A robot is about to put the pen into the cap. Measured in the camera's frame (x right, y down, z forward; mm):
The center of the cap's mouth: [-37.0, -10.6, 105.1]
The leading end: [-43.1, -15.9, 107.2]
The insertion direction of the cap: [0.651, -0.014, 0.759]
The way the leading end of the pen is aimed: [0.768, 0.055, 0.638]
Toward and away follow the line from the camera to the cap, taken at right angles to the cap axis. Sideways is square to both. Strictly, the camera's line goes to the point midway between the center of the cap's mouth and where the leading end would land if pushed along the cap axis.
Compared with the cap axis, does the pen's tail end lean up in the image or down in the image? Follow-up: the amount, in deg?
3 degrees up

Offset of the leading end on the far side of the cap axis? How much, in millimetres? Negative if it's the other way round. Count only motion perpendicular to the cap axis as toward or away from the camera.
7

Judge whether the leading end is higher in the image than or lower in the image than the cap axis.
higher

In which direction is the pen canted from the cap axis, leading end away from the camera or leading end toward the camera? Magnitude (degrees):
10 degrees toward
